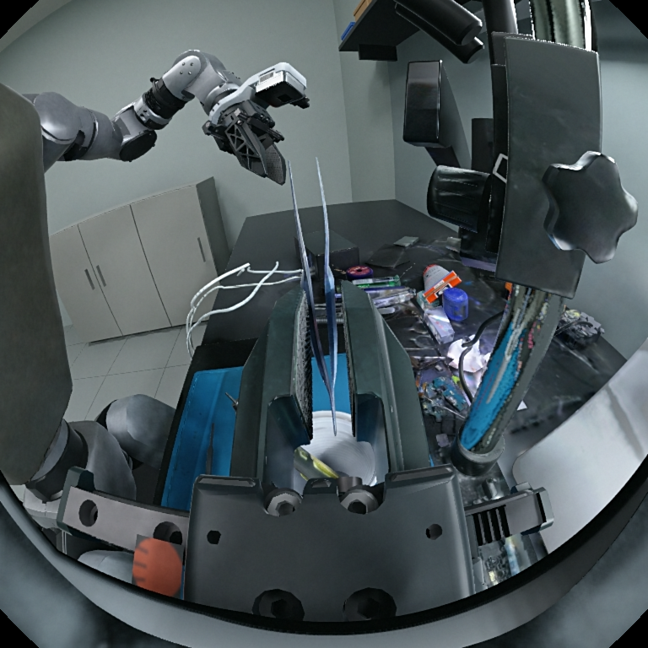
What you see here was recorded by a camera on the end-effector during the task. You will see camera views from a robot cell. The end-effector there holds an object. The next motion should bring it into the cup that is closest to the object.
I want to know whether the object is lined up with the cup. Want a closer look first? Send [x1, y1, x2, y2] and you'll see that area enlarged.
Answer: [220, 340, 450, 570]
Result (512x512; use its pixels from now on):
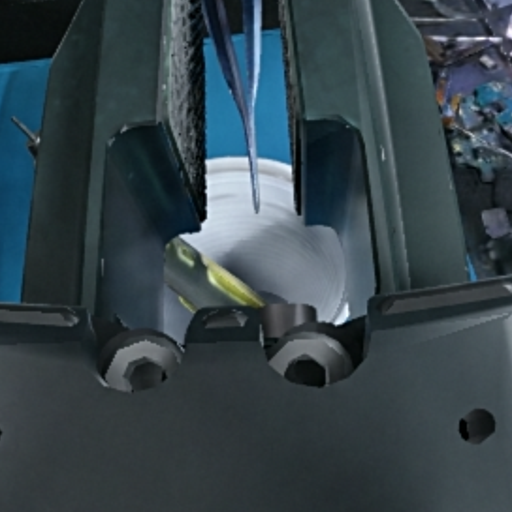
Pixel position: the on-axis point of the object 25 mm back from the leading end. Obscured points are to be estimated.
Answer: (251, 145)
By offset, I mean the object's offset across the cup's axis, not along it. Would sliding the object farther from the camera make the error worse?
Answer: Yes
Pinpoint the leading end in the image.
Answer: (257, 201)
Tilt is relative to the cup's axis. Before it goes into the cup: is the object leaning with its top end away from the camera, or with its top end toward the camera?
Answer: toward
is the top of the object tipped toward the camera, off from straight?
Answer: yes
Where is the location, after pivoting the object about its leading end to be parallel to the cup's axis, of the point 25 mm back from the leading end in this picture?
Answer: (250, 139)
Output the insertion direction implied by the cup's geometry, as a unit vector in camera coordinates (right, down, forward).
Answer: [0.09, 0.82, 0.56]
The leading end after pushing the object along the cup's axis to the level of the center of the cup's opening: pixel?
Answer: (260, 226)
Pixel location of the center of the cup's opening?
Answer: (228, 257)
